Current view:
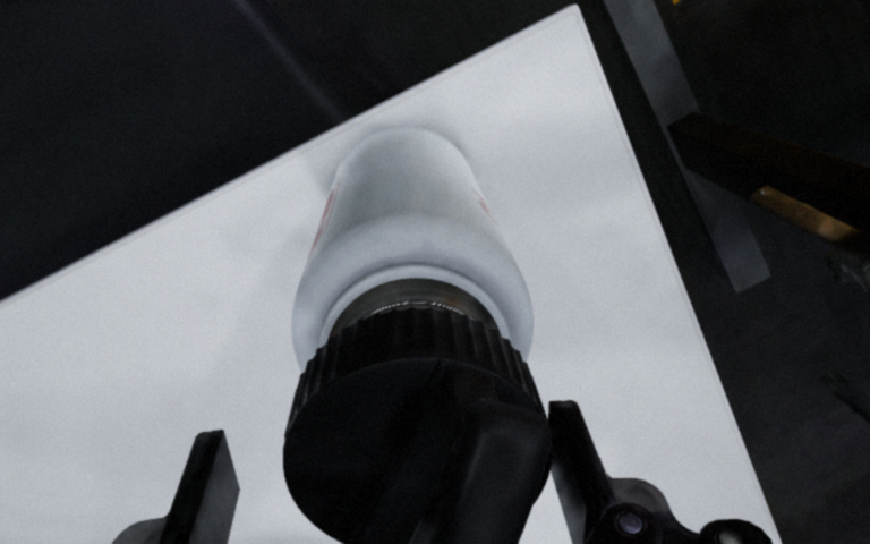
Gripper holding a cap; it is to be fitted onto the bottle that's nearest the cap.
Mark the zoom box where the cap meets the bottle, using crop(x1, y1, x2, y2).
crop(160, 74, 630, 544)
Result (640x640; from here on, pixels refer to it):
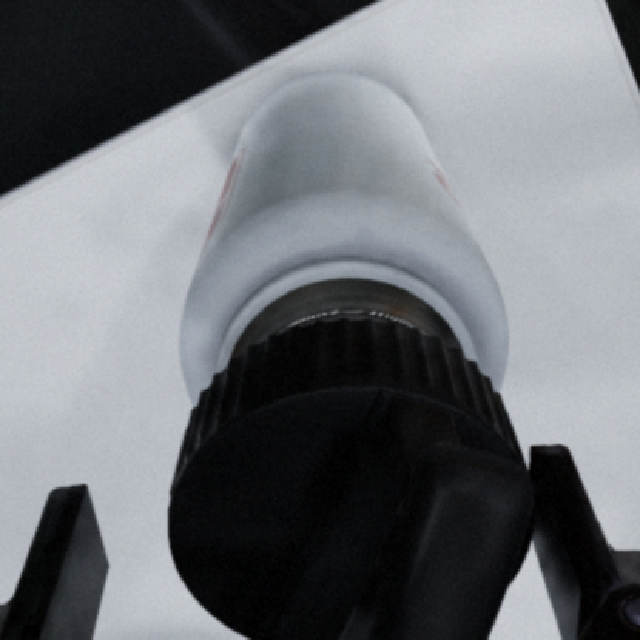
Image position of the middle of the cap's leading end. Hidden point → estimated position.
(349, 455)
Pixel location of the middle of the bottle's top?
(349, 419)
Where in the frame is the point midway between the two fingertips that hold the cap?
(314, 453)
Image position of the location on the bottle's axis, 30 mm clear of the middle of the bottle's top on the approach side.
(354, 494)
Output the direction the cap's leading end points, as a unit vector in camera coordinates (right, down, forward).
[-0.06, -0.48, 0.88]
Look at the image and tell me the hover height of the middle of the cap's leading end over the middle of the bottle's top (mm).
25.3 mm
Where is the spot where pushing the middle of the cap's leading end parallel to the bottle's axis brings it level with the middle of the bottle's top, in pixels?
(345, 395)
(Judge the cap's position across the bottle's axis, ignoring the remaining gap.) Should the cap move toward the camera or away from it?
away
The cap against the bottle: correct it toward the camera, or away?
away
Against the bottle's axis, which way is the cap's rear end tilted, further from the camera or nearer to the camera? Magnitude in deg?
further, 6.9 degrees
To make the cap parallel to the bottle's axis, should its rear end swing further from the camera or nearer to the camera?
nearer
